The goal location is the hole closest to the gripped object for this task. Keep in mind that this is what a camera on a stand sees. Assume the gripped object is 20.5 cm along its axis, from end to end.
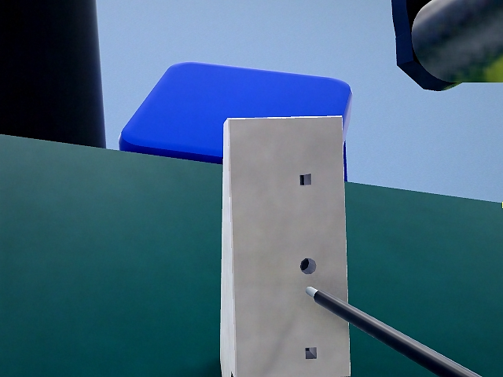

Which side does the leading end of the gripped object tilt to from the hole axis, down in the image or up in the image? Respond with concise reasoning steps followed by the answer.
Leading end at (309,290)
50 mm back along its center line: (377,330)
If it were straight, that would be at (344,313)
The difference has a component of 18.1 px down in the image
At about 4.31 px/mm, that's 18.1 / 4.31 = 4.2 mm
Its back end leans asin(4.2 / 50) = 5° that way, so its leading end points up in the image
=> up

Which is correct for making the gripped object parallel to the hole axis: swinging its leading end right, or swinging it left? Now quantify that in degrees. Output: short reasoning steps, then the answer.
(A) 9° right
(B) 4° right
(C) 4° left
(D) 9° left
Leading end at (309,290)
50 mm back along its center line: (377,330)
If it were straight, that would be at (344,313)
The difference has a component of 33.8 px right
At about 4.23 px/mm, that's 33.8 / 4.23 = 8.0 mm
Its back end leans asin(8.0 / 50) = 9° that way, so its leading end points left
=> A

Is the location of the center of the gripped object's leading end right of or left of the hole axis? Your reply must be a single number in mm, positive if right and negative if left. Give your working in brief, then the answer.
Leading end at (309,290), hole at (308,266)
Gap along the axis ≈ 2.6 mm
Pushed straight in, it lands at (307,289)
Its miss has a component of 0.6 px left
Scale that way ≈ 3.37 px/mm
Offset = 0.6 / 3.37 = 0.2 mm
=> -0.2

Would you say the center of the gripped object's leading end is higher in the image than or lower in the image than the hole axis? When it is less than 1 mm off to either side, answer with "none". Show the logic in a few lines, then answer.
Leading end at (309,290), hole at (308,266)
Gap along the axis ≈ 2.6 mm
Pushed straight in, it lands at (307,289)
Its miss has a component of 23.3 px down in the image
Scale that way ≈ 3.41 px/mm
Offset = 23.3 / 3.41 = 6.8 mm
=> lower

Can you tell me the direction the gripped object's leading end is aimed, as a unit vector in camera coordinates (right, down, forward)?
[-0.26, -0.07, 0.96]
